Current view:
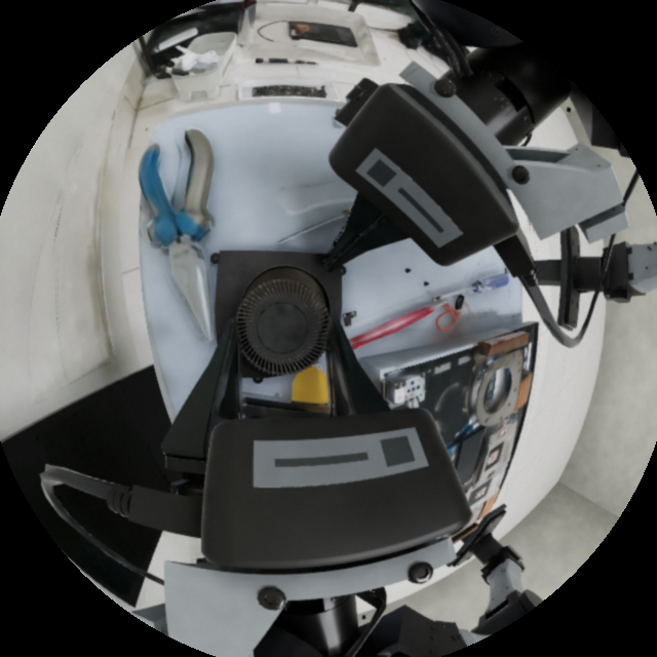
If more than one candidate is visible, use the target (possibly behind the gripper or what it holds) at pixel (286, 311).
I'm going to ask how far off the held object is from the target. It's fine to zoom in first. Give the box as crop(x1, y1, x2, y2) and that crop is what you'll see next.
crop(190, 210, 390, 410)
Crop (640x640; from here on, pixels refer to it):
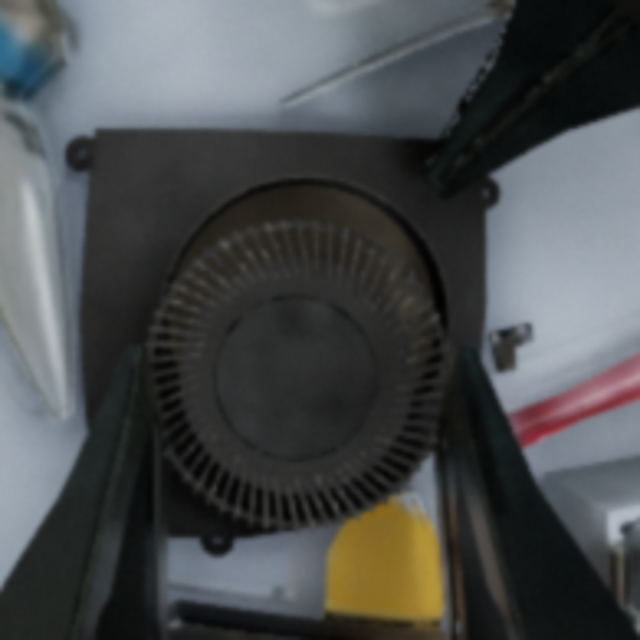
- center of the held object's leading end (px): (296, 376)
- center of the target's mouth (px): (308, 323)
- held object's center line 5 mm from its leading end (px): (295, 378)
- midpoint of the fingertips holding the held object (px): (295, 369)
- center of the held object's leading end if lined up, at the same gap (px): (314, 328)
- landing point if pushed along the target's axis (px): (291, 368)

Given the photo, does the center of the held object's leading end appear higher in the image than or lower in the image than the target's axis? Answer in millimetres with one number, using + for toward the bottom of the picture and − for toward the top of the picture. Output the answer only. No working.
9.1
